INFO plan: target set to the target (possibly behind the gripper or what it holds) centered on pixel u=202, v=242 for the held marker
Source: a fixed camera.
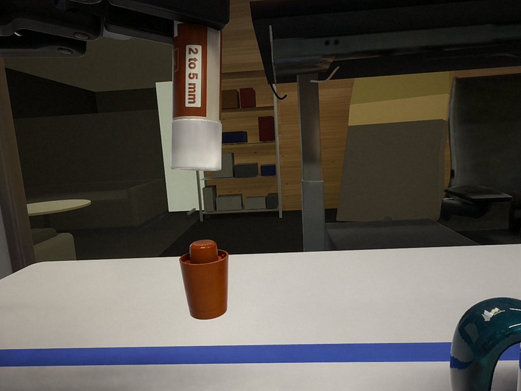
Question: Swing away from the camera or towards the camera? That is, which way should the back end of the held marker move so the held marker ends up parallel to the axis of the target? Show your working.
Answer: If it were straight, the held marker would be seen about 87° from end-on
It's seen about 92° from end-on
Its back end leans 92 - 87 = 5° away from the camera, so its leading end points towards the camera
Final answer: Towards
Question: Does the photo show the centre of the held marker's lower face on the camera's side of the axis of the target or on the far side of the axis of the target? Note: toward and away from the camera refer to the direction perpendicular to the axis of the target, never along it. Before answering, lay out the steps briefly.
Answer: Leading end at x=196, y=169, target at x=202, y=242
Gap along the axis ≈ 28.2 mm
Pushed straight on, it lands at x=202, y=245
Its miss has a component of 2.9 px towards the camera
Scale that way ≈ 0.7 px/mm
Offset = 2.9 / 0.7 = 4.1 mm
Final answer: Camera's side
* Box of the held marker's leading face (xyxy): [170, 168, 221, 170]
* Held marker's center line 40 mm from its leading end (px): x=197, y=57
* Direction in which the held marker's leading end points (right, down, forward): [-0.02, 1.00, 0.03]
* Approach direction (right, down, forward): [0.06, 0.99, 0.14]
